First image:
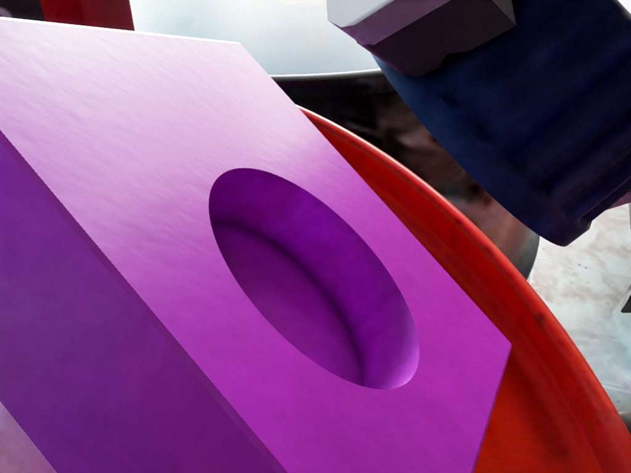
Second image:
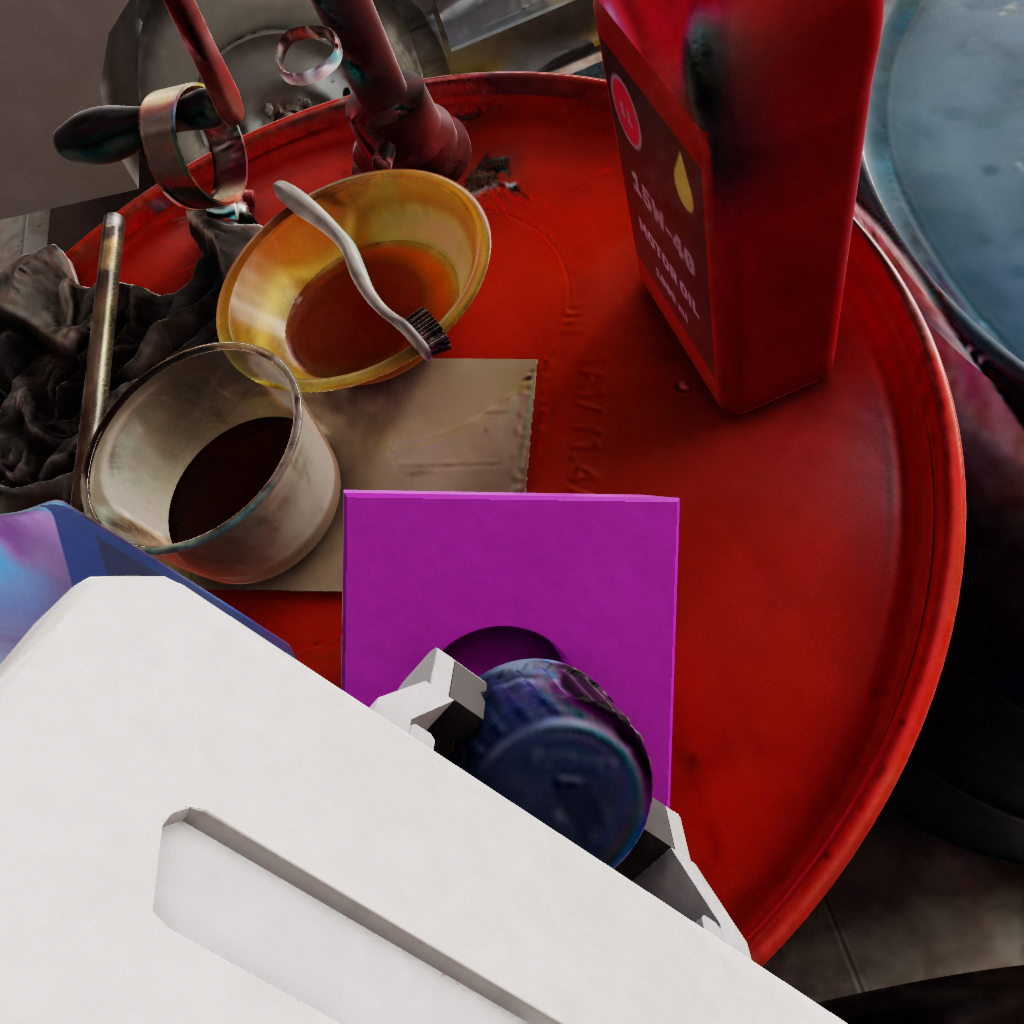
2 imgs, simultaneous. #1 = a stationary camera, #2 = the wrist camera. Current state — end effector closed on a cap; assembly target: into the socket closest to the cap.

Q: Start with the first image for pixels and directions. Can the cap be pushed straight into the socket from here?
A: Yes. It's lined up and straight, so guide it straight in.
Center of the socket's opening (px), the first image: x=321, y=269
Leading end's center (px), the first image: x=468, y=130
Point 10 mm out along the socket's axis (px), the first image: x=358, y=236
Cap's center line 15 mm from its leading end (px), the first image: x=542, y=63
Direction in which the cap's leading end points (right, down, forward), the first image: [-0.66, 0.62, 0.41]
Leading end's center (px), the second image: x=529, y=754
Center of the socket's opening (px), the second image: x=499, y=712
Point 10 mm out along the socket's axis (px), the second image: x=506, y=722
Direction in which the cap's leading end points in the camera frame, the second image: [-0.21, -0.07, 0.97]
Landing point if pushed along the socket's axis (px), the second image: x=500, y=711
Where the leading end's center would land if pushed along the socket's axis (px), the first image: x=320, y=267
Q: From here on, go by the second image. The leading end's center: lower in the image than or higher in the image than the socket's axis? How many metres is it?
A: Higher, 0.0004 m
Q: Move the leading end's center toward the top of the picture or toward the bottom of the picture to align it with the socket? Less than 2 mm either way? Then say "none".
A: none
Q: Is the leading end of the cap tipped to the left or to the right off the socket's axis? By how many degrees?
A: Left, 0.2°
